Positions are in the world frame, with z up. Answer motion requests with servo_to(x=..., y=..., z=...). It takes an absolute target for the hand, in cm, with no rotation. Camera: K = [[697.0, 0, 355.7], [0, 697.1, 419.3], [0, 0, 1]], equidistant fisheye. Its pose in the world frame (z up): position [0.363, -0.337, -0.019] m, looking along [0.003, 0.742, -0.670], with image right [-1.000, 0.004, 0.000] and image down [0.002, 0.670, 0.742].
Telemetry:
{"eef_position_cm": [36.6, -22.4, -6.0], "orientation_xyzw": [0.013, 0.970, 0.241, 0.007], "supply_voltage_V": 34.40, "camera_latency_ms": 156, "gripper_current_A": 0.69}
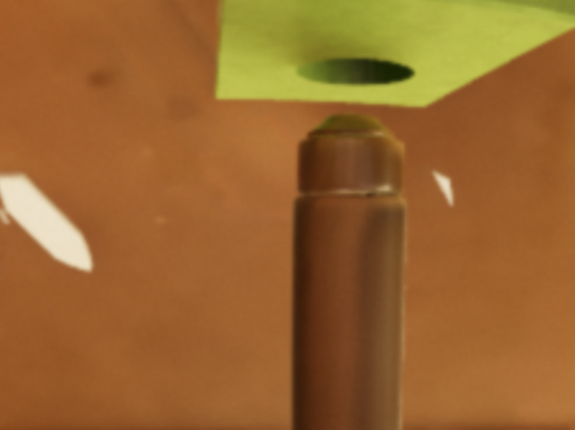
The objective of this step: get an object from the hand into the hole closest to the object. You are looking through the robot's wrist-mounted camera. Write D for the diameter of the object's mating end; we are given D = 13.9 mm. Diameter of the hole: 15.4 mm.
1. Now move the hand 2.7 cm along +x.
servo_to(x=39.3, y=-22.4, z=-6.0)
